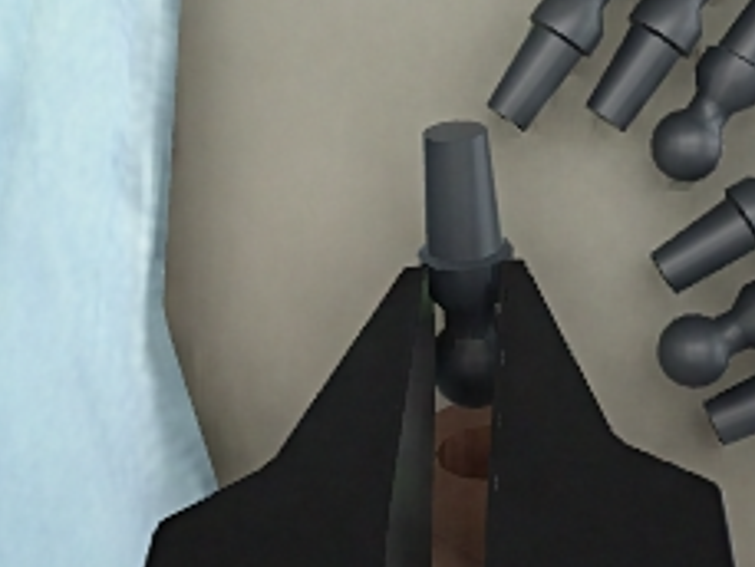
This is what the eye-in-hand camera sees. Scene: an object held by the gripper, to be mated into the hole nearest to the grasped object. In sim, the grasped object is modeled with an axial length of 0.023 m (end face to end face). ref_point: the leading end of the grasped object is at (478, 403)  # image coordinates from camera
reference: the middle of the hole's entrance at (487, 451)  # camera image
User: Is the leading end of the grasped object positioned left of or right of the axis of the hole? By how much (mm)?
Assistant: Left, 1 mm
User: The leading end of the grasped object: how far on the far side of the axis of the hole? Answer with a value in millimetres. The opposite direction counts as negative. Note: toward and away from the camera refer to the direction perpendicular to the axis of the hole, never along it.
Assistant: 0
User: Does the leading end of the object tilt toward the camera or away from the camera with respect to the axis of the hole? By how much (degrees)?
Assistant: Away, 1.0°
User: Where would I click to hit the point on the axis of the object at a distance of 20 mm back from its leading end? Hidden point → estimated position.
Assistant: (458, 168)
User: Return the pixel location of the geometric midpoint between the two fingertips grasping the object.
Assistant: (469, 270)
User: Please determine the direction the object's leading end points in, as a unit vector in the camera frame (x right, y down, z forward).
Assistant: [0.05, 0.94, 0.33]
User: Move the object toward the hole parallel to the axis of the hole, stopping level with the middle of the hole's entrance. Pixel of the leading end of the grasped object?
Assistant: (481, 454)
